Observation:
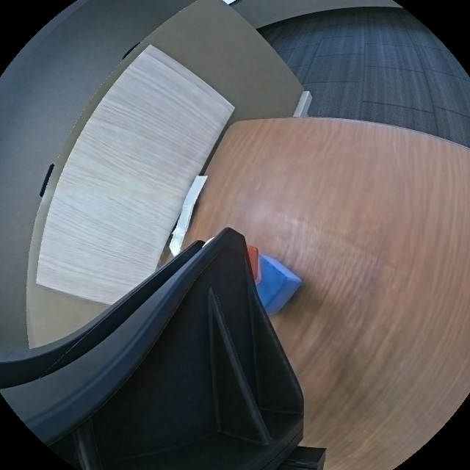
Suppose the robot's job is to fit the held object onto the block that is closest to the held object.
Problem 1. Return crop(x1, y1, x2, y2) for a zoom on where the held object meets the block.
crop(190, 210, 320, 340)
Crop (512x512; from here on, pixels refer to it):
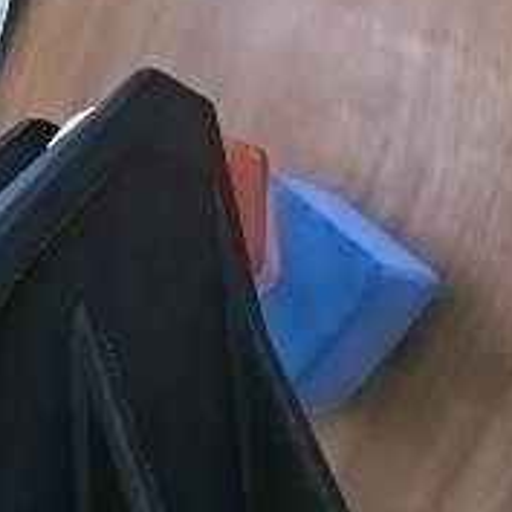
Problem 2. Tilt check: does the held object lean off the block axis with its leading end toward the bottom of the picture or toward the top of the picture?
down
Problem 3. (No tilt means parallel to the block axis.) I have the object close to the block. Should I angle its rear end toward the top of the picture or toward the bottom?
Bottom
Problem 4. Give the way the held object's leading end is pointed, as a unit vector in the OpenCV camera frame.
[0.59, 0.46, 0.66]
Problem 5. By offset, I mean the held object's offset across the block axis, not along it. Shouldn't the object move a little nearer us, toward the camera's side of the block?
No
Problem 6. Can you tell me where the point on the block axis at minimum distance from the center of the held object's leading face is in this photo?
[220, 286]
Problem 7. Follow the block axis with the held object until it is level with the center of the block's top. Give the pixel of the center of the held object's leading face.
[275, 267]
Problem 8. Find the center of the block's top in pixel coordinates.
[259, 290]
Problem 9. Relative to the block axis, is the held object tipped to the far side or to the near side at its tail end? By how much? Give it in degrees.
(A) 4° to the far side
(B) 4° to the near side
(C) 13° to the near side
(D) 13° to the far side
A
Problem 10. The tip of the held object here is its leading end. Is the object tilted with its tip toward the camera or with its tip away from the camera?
It's tilted 4° with its tip toward the camera.
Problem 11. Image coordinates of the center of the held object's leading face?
[238, 260]
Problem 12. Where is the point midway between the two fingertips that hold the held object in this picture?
[108, 112]
